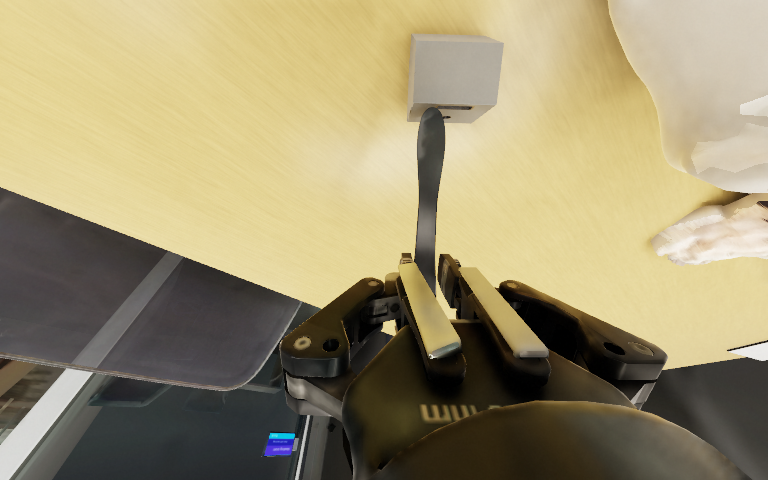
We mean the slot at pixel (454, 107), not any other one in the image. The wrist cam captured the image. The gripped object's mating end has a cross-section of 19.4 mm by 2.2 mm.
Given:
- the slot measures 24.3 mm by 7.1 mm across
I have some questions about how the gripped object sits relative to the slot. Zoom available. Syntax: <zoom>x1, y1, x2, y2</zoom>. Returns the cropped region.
<zoom>370, 70, 490, 190</zoom>
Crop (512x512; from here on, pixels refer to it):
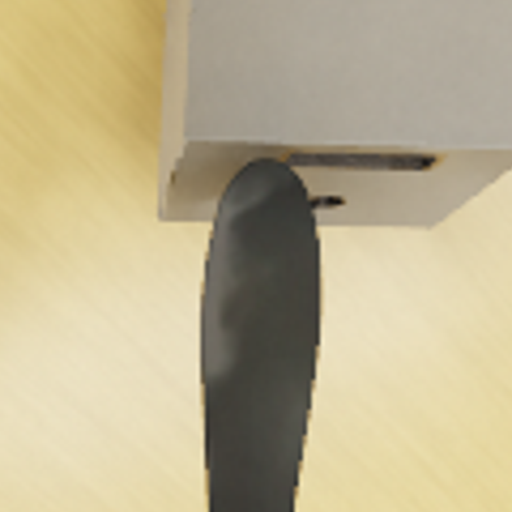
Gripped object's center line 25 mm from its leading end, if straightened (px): [256, 324]
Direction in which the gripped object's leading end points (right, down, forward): [0.03, -0.99, -0.10]

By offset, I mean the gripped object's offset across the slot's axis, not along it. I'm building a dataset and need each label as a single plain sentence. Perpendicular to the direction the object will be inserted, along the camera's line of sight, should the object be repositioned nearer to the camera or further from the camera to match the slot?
It should be repositioned further from the camera.

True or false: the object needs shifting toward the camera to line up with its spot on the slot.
False

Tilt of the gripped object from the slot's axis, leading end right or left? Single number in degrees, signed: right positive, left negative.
-1.0
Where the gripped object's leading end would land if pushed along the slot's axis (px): [268, 152]
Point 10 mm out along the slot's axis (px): [354, 227]
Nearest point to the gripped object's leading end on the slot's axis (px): [359, 169]

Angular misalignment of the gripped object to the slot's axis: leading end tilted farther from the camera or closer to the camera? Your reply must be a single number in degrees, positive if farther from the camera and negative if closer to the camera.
6.7
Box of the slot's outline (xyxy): [281, 151, 441, 170]
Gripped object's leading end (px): [267, 160]
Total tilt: 6.8°
